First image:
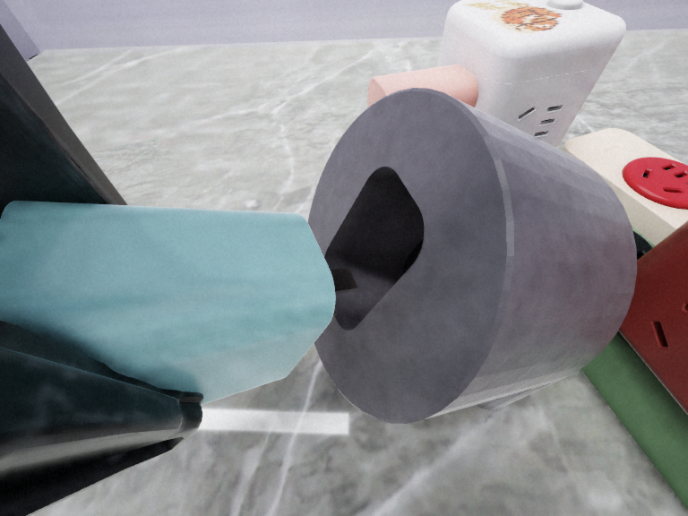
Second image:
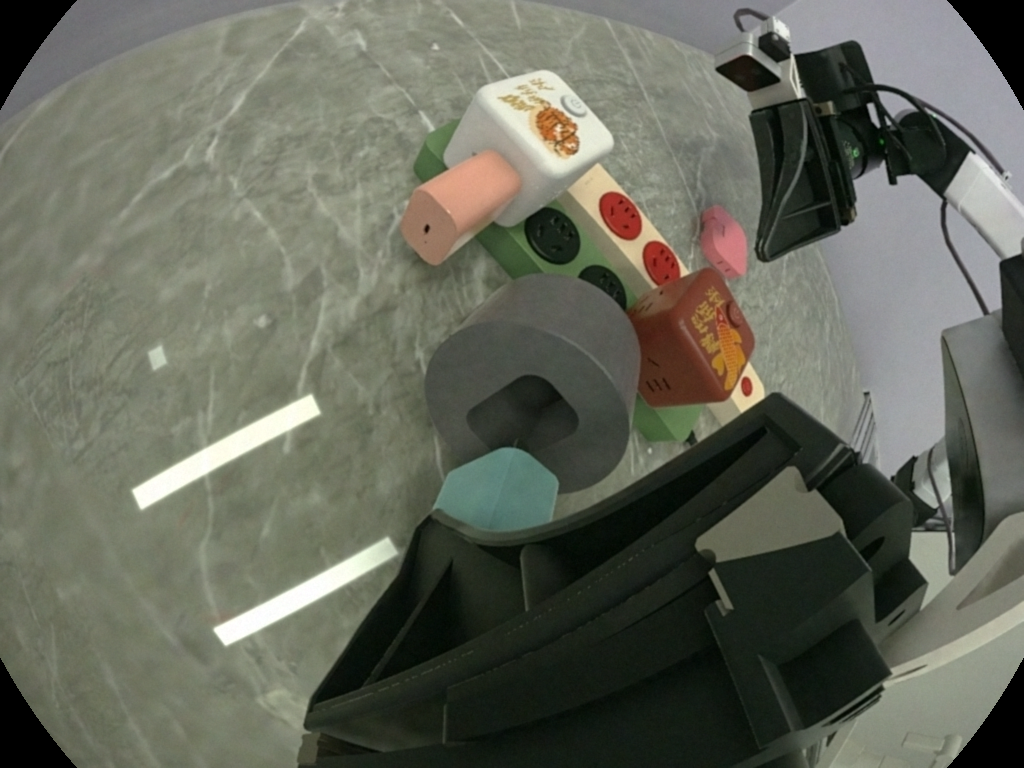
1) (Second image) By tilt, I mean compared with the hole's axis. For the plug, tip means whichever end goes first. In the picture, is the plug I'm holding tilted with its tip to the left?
Yes
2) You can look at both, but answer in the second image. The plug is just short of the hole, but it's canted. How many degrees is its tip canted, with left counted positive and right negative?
+7°
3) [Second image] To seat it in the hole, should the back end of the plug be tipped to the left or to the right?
left
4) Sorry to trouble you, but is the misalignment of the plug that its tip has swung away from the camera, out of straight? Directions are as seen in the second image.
No
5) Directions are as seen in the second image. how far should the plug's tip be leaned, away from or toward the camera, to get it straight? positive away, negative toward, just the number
+4°
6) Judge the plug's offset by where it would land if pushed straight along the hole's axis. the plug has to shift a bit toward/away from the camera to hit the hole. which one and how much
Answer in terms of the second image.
toward, 11.0 mm
